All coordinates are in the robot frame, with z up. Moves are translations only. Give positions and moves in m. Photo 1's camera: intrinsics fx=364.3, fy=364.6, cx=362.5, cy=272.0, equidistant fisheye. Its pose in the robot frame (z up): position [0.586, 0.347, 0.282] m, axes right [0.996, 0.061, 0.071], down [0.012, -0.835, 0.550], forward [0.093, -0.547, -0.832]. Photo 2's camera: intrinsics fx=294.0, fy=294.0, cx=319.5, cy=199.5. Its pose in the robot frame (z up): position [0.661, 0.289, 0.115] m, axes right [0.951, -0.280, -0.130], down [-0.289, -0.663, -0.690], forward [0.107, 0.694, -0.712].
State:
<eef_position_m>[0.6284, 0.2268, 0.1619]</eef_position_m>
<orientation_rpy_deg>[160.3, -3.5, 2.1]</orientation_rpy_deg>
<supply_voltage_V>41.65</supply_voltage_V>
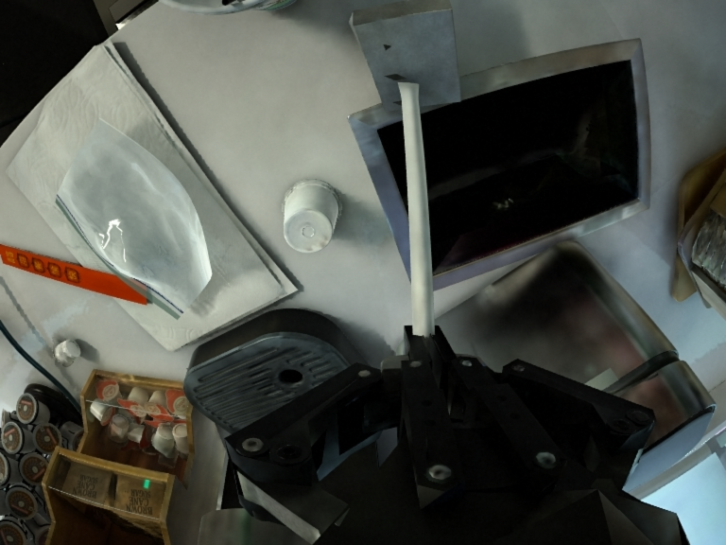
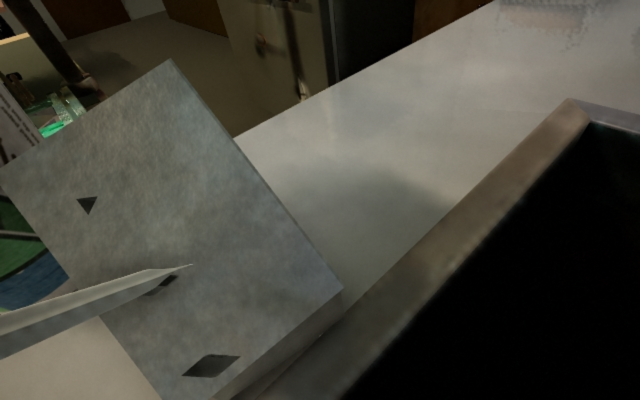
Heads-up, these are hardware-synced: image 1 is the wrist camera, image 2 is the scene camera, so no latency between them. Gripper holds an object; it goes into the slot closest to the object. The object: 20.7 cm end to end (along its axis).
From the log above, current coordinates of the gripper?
[0.6284, 0.2268, 0.1619]
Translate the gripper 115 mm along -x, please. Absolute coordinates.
[0.5134, 0.2268, 0.1619]
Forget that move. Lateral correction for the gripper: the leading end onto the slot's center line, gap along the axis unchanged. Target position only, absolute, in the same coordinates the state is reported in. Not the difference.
[0.6214, 0.2255, 0.1608]
